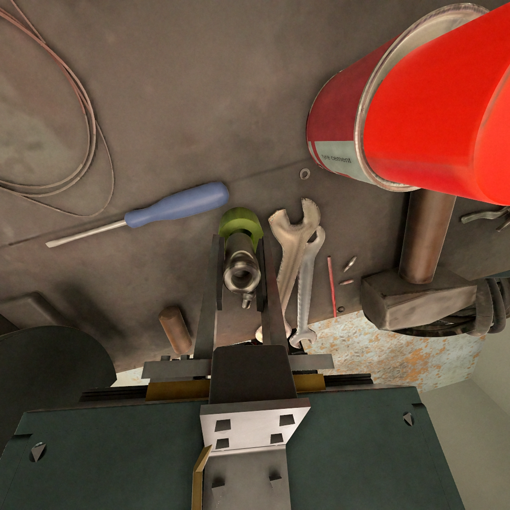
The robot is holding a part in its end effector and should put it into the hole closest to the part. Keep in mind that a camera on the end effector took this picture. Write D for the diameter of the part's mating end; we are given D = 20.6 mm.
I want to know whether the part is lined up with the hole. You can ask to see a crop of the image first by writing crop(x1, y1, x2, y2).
crop(180, 200, 280, 300)
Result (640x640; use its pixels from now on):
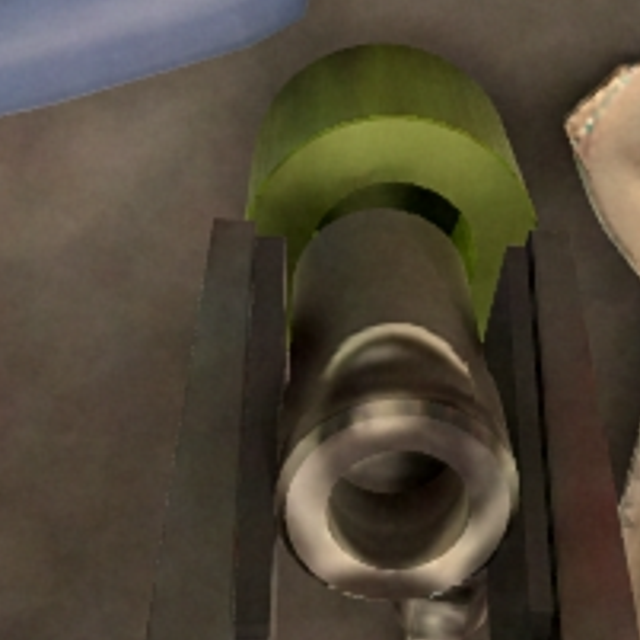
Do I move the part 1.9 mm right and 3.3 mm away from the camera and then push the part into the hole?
Yes. It's already straight, so go ahead.
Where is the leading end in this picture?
(380, 289)
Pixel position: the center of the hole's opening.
(392, 260)
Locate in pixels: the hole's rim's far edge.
(400, 334)
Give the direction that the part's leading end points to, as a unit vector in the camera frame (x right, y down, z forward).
[-0.11, -0.48, 0.87]
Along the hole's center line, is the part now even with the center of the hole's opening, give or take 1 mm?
No
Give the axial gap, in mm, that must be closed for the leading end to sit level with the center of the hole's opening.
14.5 mm
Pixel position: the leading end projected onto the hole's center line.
(399, 312)
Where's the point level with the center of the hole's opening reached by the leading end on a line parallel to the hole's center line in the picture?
(376, 238)
